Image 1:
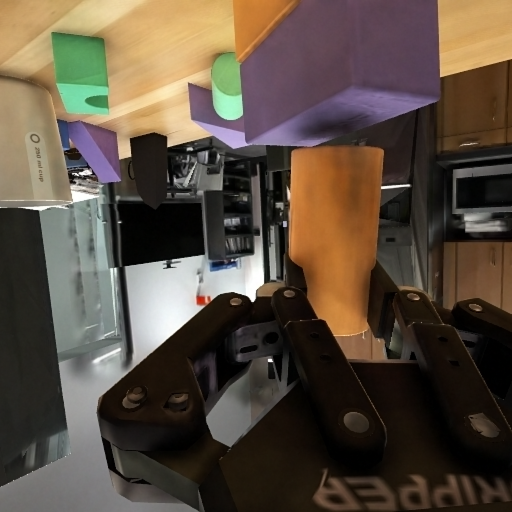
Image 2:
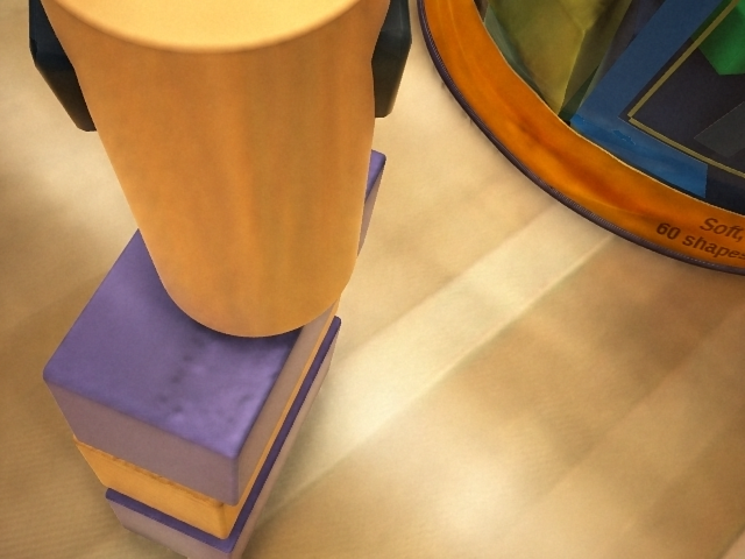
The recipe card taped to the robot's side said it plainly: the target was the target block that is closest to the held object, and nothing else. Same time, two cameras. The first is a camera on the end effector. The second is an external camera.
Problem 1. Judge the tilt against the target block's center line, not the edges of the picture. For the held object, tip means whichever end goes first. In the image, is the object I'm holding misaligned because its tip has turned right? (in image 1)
Yes
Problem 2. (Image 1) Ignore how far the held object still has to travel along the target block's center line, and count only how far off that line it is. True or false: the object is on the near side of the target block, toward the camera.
False
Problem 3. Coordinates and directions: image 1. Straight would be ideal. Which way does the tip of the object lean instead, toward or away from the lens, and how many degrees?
Toward the lens, 4°
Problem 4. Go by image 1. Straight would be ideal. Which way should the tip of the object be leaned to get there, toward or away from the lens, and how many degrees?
Away from the lens, 4°
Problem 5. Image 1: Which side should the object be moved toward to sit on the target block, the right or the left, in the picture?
left
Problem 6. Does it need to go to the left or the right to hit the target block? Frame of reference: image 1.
left
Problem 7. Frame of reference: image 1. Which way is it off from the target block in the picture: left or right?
Right
